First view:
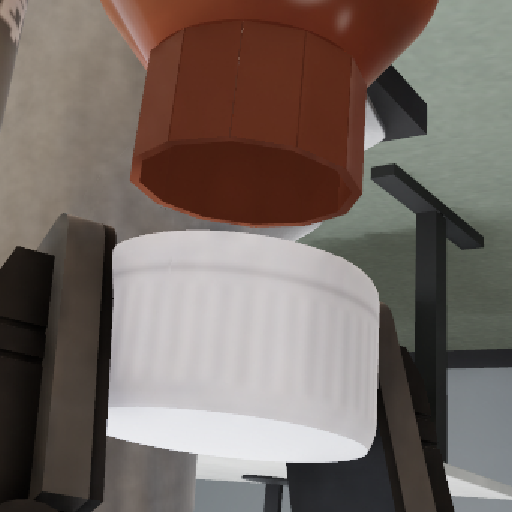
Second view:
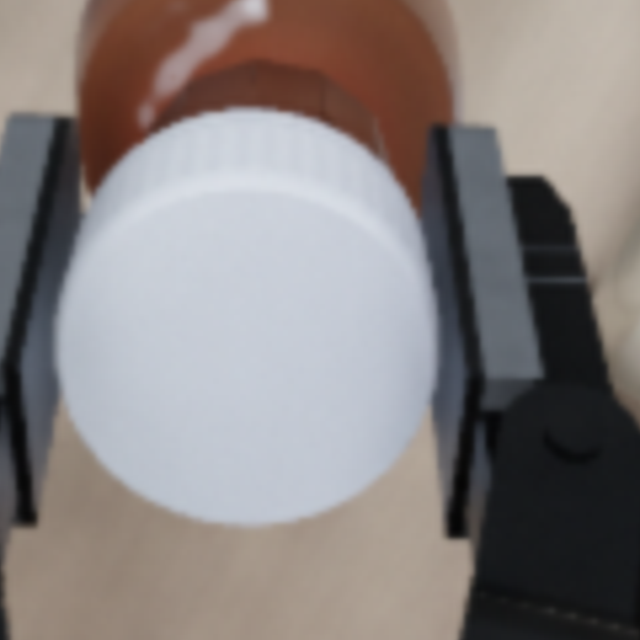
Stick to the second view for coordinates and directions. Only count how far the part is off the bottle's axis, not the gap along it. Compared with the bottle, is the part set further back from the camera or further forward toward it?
Further forward
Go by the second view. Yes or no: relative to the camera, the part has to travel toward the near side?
No
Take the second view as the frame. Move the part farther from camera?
Yes
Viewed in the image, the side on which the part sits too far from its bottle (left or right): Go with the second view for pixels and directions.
Left
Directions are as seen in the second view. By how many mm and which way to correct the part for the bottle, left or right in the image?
1.1 mm right
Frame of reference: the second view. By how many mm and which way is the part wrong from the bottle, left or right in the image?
1.1 mm left
